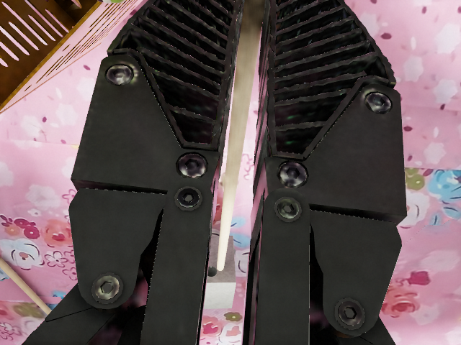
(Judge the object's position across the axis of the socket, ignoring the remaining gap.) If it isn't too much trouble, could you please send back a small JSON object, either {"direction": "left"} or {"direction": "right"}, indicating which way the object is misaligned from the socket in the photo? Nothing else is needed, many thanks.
{"direction": "right"}

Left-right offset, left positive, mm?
-6 mm

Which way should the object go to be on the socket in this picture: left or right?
left

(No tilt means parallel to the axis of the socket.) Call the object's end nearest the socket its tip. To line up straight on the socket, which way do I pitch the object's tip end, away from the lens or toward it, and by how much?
Toward the lens, 4°

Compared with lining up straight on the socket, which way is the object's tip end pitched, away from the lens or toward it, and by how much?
Away from the lens, 4°

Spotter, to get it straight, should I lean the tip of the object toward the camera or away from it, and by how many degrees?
Toward the camera, 4°

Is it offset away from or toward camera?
Away

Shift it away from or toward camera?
Toward
